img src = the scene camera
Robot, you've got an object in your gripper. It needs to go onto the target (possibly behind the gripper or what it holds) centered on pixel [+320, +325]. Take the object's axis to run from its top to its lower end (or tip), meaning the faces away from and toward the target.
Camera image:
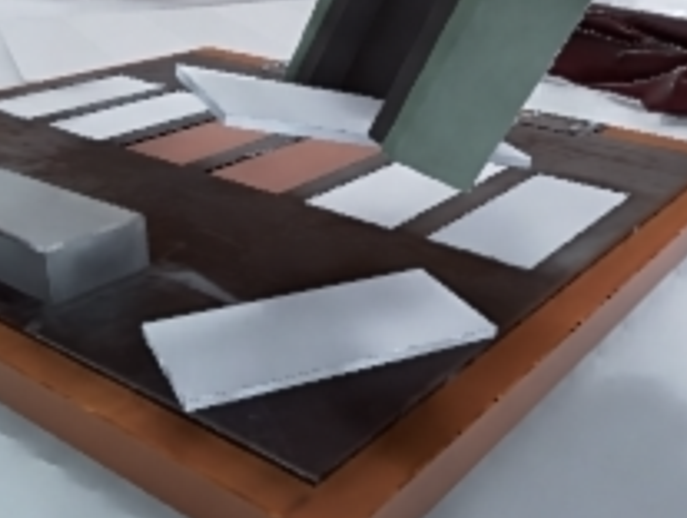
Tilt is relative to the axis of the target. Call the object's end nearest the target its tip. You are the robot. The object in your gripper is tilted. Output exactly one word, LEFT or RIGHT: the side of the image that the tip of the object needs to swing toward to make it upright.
RIGHT

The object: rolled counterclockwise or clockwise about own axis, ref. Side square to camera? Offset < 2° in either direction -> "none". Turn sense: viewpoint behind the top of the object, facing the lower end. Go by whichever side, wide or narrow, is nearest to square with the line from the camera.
Counterclockwise

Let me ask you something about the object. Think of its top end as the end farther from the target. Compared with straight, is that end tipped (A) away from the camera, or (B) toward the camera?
A

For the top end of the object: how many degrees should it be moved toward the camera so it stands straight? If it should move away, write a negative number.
+3.0°

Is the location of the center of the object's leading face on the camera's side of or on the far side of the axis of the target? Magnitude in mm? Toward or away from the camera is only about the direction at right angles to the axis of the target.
13.2 mm to the far side

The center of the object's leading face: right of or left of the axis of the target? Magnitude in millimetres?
7.6 mm right

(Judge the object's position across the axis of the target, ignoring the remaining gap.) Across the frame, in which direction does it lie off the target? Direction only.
right

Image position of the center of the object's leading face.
x=356, y=122

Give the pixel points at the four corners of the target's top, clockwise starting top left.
x=140, y=323, x=421, y=267, x=498, y=327, x=184, y=403

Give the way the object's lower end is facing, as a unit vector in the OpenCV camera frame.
[-0.26, 0.90, 0.36]

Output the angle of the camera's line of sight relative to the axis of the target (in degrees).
60.8

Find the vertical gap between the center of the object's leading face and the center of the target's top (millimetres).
45.1

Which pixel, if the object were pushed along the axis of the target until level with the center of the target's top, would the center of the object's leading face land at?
x=352, y=299

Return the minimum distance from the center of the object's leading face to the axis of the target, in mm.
15.2
